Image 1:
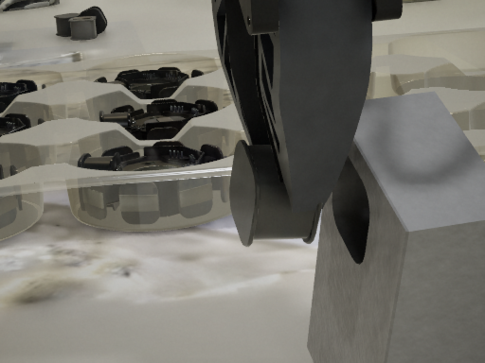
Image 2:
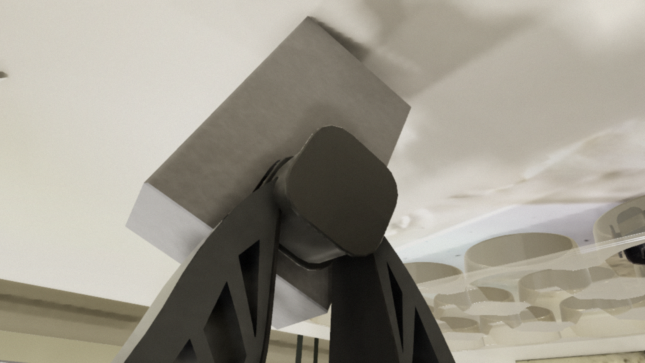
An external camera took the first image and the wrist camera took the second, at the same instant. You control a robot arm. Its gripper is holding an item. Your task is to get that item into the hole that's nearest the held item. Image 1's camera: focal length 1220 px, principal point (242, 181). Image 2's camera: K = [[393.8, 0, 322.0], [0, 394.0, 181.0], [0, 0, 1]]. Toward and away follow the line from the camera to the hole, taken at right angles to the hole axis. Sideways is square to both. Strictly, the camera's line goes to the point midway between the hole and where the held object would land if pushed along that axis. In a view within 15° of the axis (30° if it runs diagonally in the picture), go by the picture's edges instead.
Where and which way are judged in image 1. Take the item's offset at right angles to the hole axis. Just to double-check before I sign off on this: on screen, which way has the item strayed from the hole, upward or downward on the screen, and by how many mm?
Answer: Upward, 7 mm

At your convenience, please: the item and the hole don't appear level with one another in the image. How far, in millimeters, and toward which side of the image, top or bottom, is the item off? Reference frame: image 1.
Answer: Toward the top, 7 mm

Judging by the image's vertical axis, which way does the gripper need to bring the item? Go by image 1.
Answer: Down

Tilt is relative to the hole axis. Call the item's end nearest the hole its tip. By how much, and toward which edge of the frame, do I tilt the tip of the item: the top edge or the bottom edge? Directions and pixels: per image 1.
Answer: 6° toward the top edge

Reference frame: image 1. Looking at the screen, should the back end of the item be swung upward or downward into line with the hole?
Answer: downward

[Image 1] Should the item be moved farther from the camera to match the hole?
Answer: Yes
